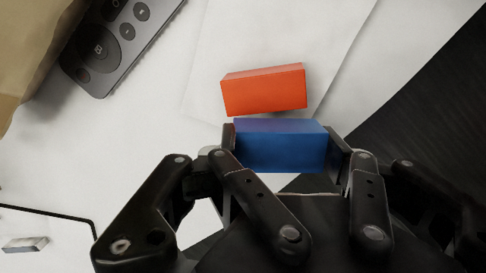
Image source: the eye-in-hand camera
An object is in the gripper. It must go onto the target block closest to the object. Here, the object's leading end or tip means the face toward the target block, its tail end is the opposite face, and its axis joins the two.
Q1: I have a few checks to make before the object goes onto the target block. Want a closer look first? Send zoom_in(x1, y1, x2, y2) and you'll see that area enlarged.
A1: zoom_in(200, 20, 370, 190)
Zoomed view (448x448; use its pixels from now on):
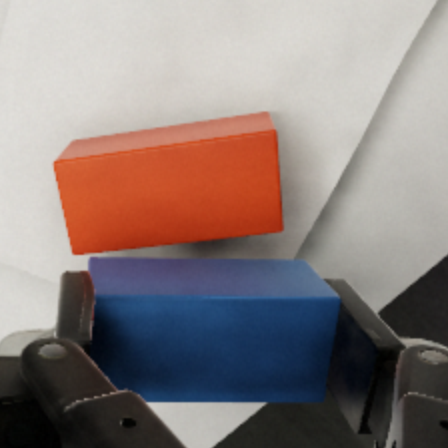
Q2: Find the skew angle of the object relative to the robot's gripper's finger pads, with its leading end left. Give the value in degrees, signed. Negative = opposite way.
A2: -1
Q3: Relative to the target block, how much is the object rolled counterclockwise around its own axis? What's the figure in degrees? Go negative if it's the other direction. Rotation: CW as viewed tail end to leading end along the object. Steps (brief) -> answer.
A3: Across its leading end, its midline runs from [87, 304] to [299, 307]
Matched to the target block, that would run from [89, 323] to [299, 288]
So it's rolled about 11° clockwise
Answer: -11
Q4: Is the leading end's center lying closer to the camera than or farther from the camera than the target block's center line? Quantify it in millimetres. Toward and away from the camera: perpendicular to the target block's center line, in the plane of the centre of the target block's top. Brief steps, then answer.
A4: Leading end at [194, 305], target block at [167, 197]
Gap along the axis ≈ 7.5 mm
Pushed straight on, it lands at [194, 294]
Its miss has a component of 92.9 px farther from the camera
Scale that way ≈ 3.36 px/mm
Offset = 92.9 / 3.36 = 27.6 mm
Answer: Farther, 27.6 mm
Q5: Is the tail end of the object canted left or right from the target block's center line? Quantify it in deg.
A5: Right, 9°
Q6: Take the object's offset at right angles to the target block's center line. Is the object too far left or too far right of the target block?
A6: right
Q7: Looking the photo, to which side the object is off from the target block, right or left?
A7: Right
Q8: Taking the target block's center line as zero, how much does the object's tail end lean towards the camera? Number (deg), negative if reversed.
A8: 5
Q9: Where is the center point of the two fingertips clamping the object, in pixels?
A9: [198, 299]
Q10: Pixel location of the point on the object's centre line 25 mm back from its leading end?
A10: [208, 345]
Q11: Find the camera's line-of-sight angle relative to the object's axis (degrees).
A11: 24°
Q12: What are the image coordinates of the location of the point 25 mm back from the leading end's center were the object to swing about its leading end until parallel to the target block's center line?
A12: [191, 352]
